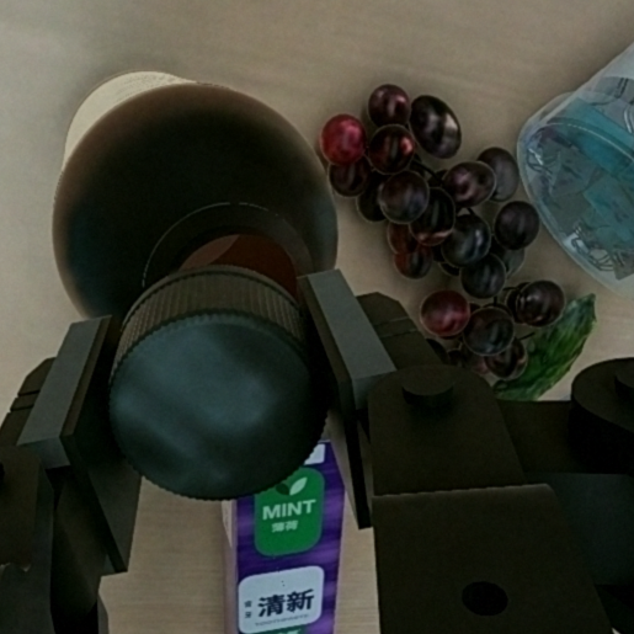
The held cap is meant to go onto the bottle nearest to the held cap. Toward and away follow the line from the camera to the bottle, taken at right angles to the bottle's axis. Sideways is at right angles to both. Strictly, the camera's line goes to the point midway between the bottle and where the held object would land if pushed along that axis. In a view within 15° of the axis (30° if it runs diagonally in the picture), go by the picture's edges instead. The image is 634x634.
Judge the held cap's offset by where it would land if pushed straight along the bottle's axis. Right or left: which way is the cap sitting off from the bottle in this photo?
left
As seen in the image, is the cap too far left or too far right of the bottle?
Too far left
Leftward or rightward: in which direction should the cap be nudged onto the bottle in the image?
Rightward
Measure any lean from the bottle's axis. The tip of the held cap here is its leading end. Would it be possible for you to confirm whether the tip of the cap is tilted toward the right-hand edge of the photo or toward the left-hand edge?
It is tilted toward the right-hand edge.
